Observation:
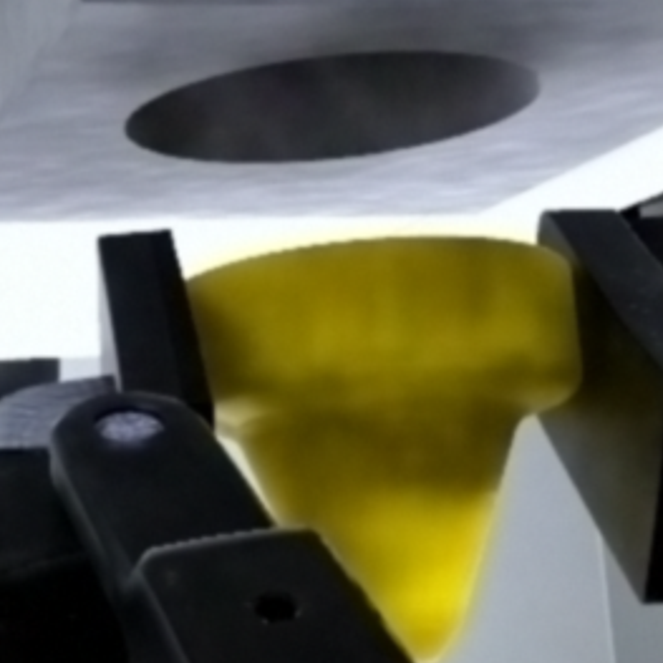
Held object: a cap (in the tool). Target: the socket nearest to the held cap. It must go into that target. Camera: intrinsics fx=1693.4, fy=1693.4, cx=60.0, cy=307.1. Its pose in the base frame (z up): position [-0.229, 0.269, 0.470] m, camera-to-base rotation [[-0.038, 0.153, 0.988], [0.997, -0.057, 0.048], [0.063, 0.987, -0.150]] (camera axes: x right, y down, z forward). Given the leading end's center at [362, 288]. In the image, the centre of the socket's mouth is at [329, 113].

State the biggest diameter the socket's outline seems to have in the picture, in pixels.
419 px

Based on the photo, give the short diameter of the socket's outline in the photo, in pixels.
103 px

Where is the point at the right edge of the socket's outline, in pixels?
[540, 91]

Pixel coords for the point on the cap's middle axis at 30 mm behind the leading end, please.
[391, 606]

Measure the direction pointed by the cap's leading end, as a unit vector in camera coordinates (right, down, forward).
[-0.05, -0.97, 0.23]

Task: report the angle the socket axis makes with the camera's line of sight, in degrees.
76 degrees

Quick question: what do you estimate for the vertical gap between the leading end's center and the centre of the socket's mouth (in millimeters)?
17.4 mm

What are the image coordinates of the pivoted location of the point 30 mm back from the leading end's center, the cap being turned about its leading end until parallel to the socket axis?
[391, 606]

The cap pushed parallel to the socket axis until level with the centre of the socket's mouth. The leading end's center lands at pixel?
[346, 112]

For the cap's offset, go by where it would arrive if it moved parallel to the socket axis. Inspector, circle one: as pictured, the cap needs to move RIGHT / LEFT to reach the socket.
Left

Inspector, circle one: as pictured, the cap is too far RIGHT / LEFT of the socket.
Right

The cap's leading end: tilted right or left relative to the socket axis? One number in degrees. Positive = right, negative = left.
0

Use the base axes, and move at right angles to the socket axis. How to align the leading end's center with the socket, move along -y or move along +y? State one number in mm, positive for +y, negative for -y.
-1.7

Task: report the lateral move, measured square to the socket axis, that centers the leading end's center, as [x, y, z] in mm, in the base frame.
[0.1, -1.7, 0.0]

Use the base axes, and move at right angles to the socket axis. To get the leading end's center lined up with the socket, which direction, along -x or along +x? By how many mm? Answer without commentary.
+x, 0.1 mm

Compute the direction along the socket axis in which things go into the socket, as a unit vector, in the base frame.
[0.00, 0.00, -1.00]

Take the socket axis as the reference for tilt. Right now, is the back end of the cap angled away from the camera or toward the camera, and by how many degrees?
Toward the camera, 5 degrees

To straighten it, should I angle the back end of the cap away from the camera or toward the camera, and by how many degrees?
Away from the camera, 5 degrees
